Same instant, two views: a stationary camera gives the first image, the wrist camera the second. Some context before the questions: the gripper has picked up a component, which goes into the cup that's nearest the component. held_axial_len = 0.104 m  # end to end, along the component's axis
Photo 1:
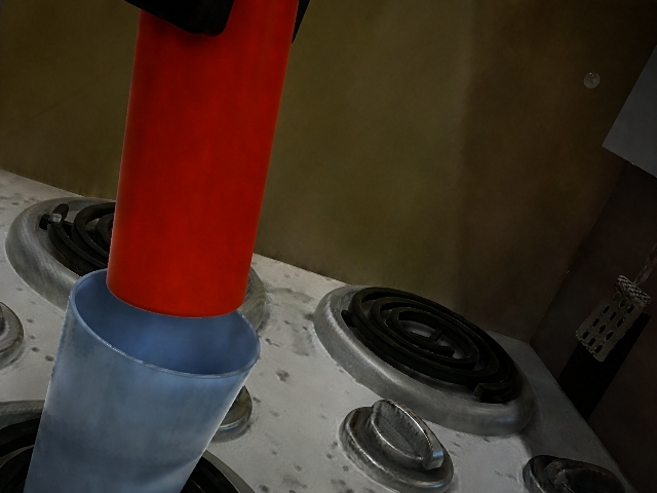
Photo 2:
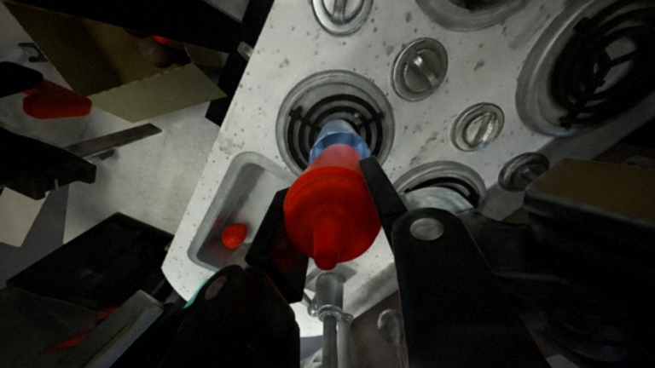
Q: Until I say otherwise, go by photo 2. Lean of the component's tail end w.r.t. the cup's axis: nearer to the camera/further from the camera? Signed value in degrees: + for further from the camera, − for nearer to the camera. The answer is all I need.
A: -12

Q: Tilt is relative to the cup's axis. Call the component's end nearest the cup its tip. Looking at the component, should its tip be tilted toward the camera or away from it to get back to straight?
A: toward
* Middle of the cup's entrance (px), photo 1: (169, 318)
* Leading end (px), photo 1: (175, 294)
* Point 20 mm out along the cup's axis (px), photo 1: (195, 248)
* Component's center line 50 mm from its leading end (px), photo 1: (207, 88)
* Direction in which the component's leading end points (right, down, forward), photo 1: [-0.19, 0.95, 0.24]
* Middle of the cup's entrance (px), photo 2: (340, 162)
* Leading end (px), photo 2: (339, 165)
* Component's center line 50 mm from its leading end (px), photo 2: (336, 186)
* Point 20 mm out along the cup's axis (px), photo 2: (341, 173)
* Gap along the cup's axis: 0.0071 m
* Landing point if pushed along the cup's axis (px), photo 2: (338, 162)
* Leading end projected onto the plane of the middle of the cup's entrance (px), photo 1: (166, 318)

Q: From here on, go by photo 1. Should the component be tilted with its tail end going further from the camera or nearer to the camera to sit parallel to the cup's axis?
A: Nearer
